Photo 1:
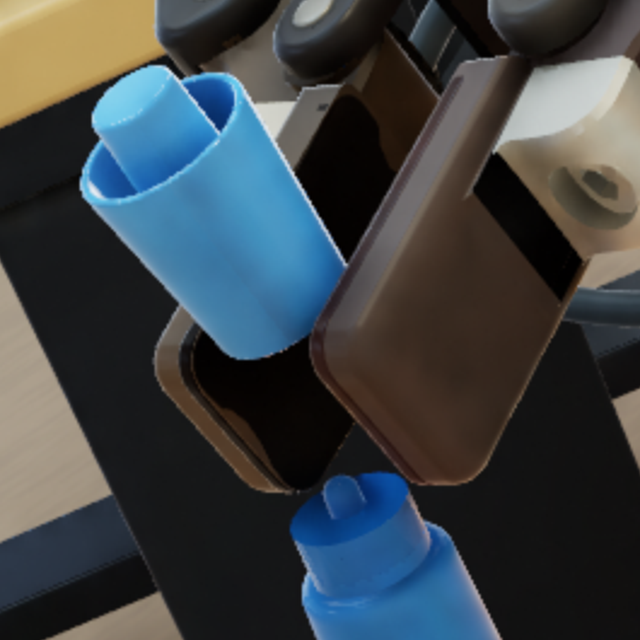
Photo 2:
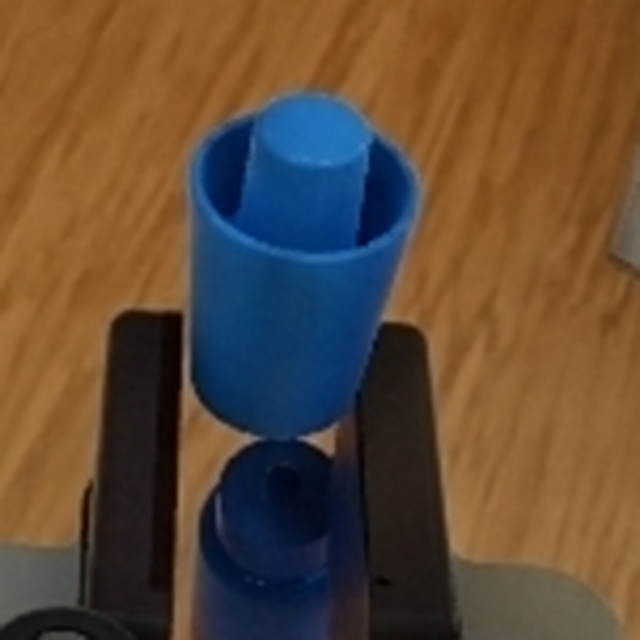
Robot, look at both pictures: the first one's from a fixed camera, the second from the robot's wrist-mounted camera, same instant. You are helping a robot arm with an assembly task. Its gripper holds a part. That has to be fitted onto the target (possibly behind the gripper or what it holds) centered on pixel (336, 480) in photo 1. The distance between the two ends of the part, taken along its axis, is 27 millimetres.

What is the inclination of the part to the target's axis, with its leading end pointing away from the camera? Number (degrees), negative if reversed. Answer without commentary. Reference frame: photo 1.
5

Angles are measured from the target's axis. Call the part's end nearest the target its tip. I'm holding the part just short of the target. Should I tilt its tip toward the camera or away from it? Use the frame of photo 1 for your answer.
Toward the camera.

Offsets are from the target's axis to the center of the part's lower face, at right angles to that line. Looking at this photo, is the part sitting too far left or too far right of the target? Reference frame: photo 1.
It's sitting too far right.

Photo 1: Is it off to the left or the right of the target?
right

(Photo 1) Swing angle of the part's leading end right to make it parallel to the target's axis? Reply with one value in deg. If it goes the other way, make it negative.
-11
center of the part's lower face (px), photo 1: (285, 307)
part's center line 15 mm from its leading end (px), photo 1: (201, 193)
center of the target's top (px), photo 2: (283, 474)
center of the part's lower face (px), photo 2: (273, 378)
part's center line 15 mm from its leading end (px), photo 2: (294, 248)
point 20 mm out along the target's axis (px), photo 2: (294, 359)
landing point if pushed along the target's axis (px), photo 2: (264, 487)
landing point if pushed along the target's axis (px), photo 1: (358, 472)

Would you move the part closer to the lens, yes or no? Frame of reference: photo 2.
No

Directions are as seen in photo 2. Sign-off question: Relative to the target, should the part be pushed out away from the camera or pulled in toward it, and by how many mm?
Out away from the camera, 2 mm
